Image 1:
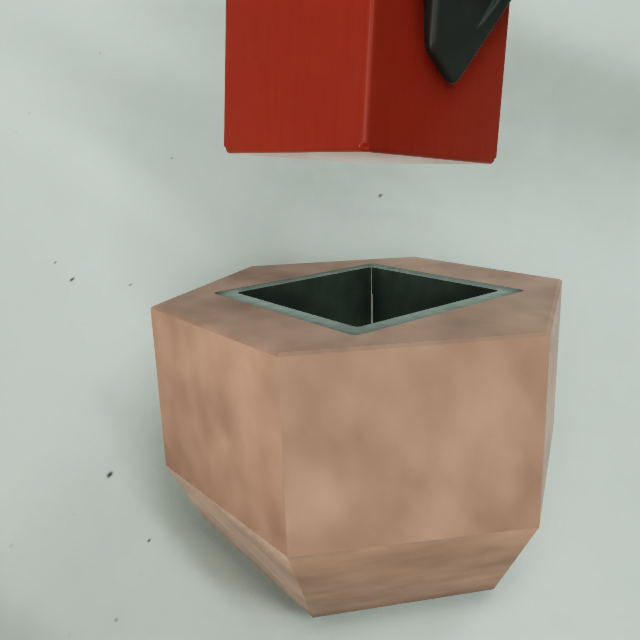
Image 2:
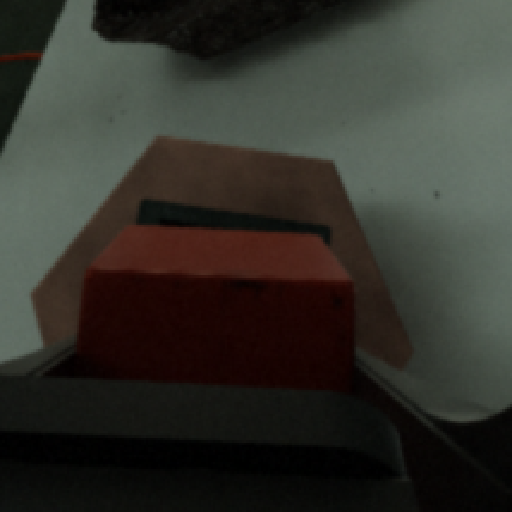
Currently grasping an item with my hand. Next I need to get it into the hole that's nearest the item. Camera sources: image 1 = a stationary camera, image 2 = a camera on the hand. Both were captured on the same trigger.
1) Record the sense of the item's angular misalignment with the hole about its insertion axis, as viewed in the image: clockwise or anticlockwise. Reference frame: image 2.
anticlockwise
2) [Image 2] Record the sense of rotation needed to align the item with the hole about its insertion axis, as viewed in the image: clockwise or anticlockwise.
clockwise
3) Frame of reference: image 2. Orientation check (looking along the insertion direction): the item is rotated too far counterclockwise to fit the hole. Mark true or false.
True
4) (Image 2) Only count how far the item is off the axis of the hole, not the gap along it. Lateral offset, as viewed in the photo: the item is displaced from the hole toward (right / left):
Left
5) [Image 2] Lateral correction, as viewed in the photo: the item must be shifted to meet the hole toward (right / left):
Right
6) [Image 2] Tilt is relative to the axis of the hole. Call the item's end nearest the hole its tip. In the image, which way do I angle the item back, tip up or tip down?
Tip down
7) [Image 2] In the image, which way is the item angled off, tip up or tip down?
Tip up
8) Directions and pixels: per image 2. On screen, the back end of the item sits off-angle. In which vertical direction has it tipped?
Down
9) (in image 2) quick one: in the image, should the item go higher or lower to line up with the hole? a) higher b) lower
b
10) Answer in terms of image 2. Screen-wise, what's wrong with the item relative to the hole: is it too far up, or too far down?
It's too far up on the screen.
